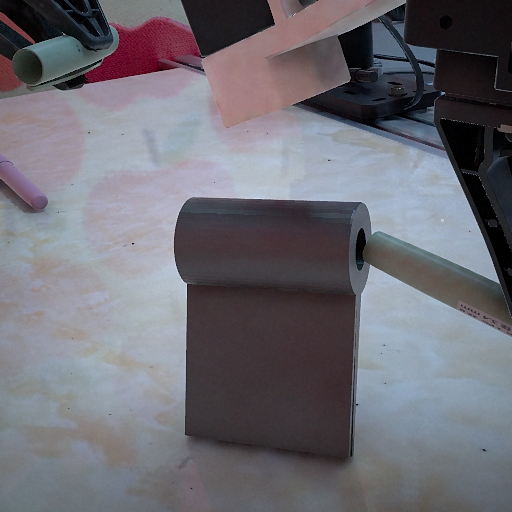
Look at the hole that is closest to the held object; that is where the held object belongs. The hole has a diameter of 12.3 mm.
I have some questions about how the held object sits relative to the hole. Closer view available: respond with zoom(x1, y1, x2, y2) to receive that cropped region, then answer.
zoom(290, 150, 480, 340)
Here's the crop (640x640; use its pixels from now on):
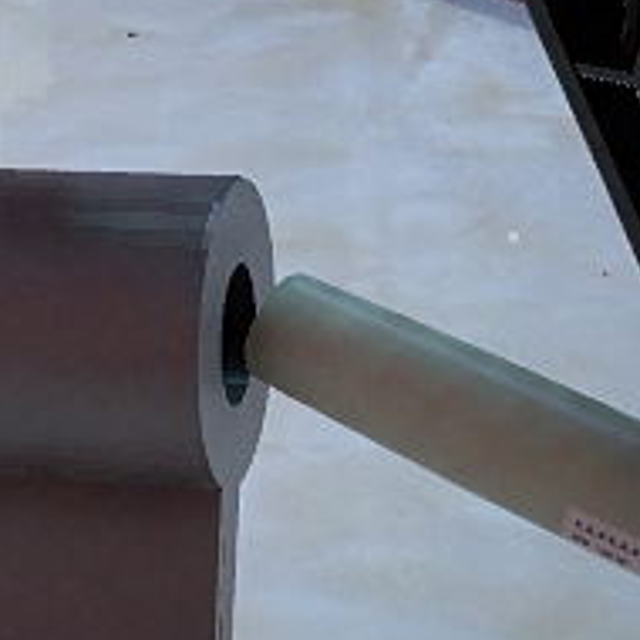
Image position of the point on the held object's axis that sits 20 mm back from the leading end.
(478, 421)
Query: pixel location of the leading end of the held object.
(265, 319)
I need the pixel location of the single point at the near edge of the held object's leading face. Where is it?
(249, 316)
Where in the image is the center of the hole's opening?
(238, 334)
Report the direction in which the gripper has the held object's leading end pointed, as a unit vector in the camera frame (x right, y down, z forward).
[-0.82, -0.42, 0.38]
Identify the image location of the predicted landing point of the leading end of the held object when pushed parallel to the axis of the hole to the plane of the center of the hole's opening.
(235, 317)
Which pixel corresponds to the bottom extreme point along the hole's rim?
(234, 406)
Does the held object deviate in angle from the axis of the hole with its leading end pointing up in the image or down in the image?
up
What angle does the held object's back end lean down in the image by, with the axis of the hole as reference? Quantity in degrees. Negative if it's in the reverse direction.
+22
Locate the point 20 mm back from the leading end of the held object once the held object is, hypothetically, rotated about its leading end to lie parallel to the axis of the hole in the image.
(504, 330)
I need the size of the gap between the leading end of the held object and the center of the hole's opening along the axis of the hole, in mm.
2.7
